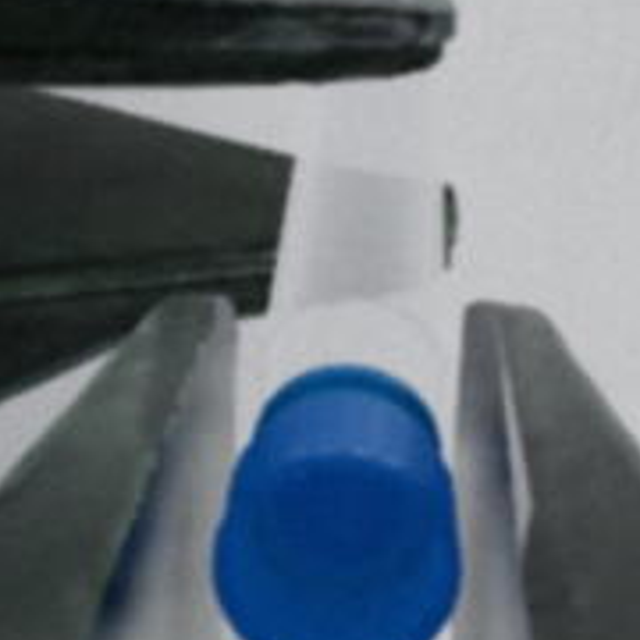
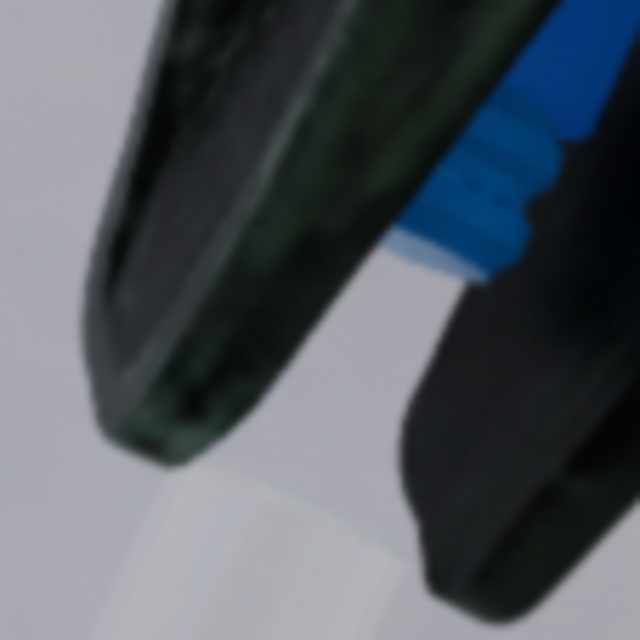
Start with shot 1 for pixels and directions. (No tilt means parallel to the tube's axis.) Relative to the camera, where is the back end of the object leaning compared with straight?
Toward the camera

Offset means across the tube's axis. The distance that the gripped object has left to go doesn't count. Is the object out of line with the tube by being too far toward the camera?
Yes

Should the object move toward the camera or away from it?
away

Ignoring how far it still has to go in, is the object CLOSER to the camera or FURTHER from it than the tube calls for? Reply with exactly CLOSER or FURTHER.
CLOSER
